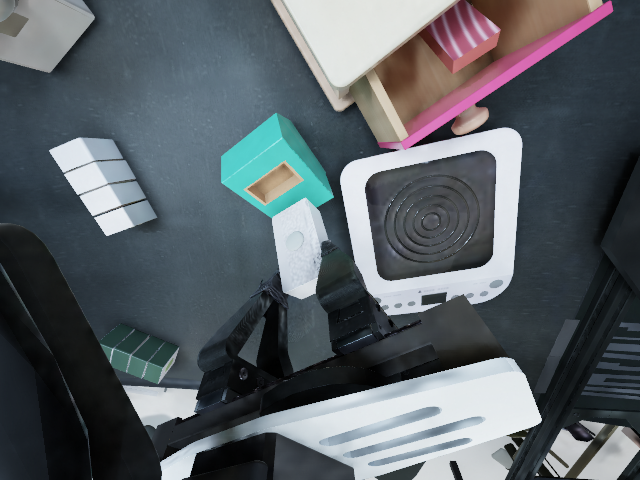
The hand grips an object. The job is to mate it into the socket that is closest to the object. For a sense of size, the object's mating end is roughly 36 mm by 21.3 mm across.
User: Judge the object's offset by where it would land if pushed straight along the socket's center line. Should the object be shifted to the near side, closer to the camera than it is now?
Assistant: Yes

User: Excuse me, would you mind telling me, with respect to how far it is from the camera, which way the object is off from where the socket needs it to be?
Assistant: Too far from the camera

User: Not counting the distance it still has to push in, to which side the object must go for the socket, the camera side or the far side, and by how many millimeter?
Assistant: To the camera side, 26.3 mm.

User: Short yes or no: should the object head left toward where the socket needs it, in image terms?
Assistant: Yes

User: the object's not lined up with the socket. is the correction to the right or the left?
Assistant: to the left
